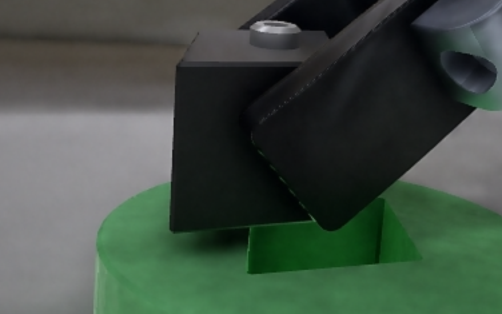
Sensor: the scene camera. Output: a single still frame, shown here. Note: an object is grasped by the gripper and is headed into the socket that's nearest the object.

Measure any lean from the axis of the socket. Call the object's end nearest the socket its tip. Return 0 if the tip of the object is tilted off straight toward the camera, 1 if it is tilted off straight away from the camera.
1
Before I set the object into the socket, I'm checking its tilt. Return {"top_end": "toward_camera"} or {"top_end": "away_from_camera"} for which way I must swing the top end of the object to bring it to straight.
{"top_end": "away_from_camera"}
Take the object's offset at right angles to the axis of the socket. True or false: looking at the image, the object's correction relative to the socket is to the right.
True
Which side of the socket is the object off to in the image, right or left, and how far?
Left, 12.5 mm
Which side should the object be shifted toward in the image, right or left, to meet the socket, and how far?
Right, 12.5 mm
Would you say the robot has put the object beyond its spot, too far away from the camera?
Yes
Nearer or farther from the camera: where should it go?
nearer
